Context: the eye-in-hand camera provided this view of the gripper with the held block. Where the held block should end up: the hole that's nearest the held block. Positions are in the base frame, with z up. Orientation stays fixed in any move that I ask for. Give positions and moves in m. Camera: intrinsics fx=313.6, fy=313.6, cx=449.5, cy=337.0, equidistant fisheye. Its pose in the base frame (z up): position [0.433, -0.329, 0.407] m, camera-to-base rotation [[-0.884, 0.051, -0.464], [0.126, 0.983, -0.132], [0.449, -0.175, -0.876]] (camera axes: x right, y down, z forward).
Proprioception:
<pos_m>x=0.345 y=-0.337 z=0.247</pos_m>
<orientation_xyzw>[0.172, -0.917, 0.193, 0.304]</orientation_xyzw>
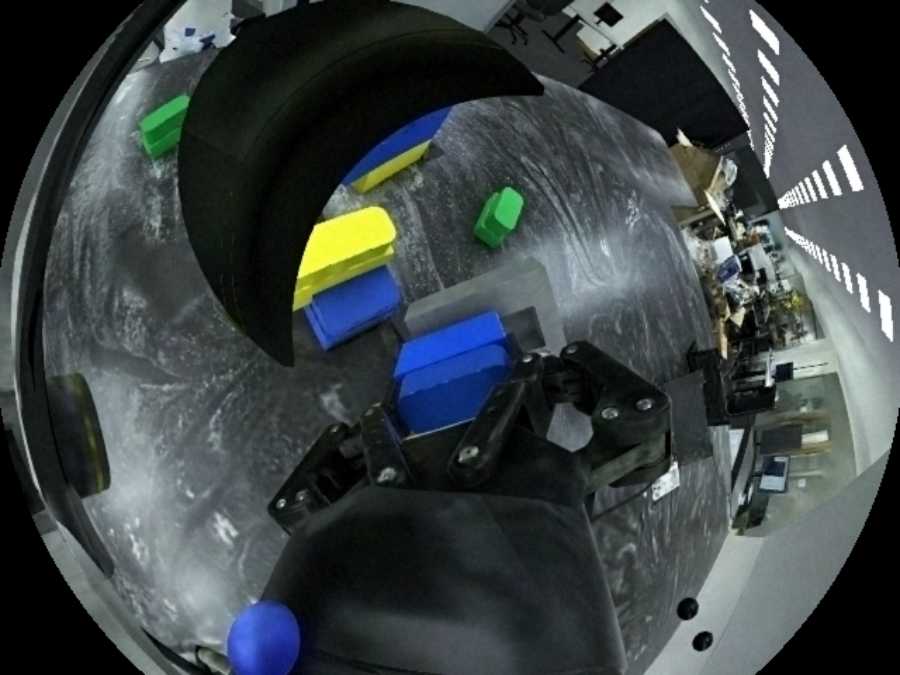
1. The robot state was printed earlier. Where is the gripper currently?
x=0.345 y=-0.337 z=0.247
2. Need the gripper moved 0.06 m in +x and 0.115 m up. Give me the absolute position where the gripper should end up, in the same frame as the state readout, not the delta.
x=0.405 y=-0.337 z=0.362
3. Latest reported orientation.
[0.172, -0.917, 0.193, 0.304]
